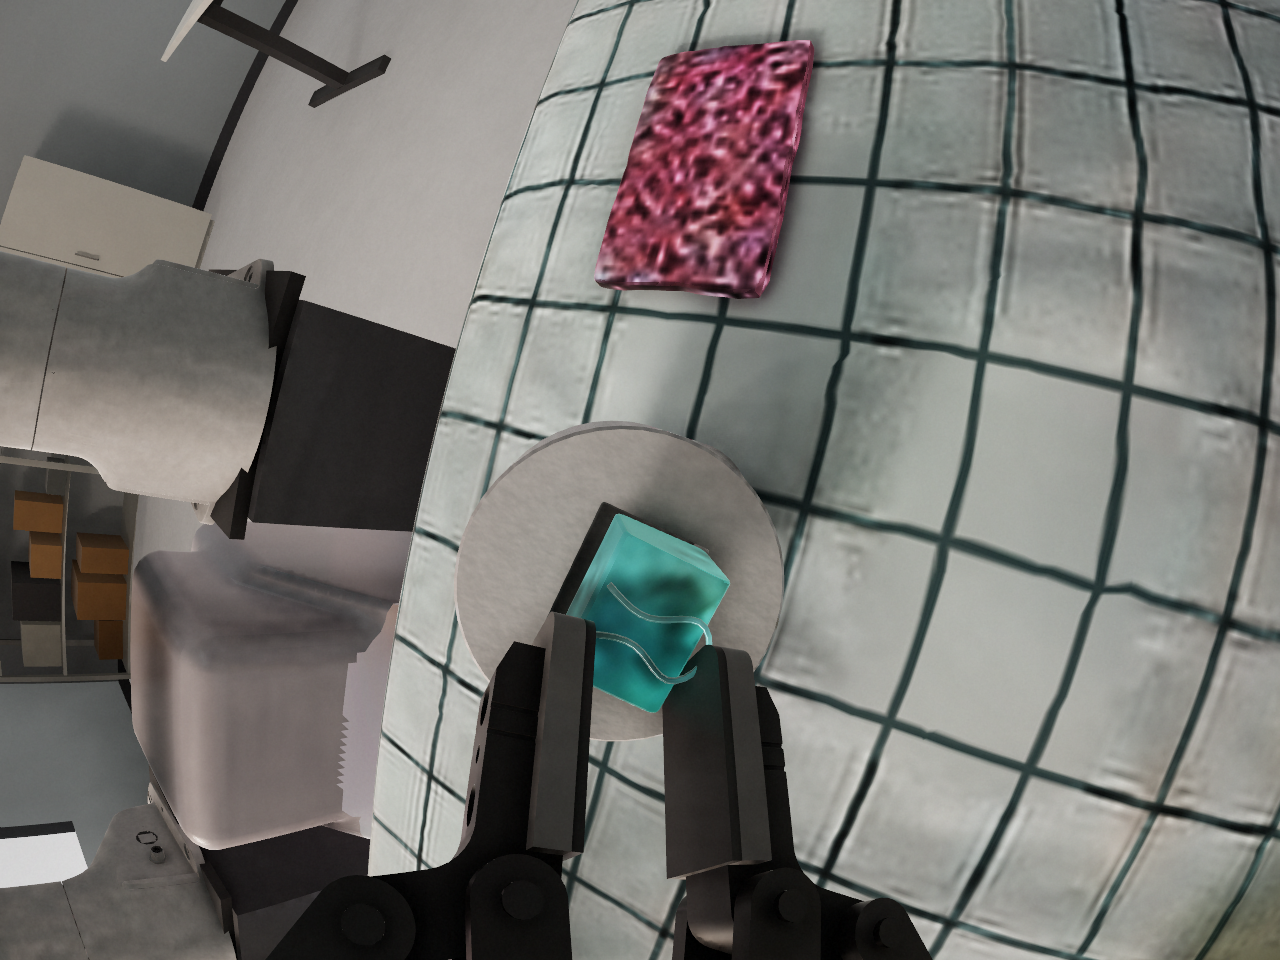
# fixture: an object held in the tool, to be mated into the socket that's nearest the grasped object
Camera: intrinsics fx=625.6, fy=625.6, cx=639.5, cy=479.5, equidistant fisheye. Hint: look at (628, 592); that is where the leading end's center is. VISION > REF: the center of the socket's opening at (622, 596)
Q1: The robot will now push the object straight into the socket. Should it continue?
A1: No. Swing the object's tail end 3 degrees left and 6 degrees closer to the camera, pivoting on its leading end. Move the object 1 mm left. Then push it straight in.
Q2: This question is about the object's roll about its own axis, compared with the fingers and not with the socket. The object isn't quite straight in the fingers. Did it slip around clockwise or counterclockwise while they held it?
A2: It slipped around clockwise, 8 degrees.
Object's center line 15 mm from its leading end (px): (642, 625)
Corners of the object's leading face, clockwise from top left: (615, 510), (703, 549), (640, 666), (554, 634)
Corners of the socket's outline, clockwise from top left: (602, 500), (710, 550), (640, 683), (535, 640)
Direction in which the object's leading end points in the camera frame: [-0.17, -0.21, 0.96]
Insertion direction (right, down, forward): [-0.10, -0.13, 0.99]
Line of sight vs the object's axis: 24 degrees
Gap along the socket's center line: 2 mm
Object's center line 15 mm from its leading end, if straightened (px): (636, 618)
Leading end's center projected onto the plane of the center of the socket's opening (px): (628, 590)
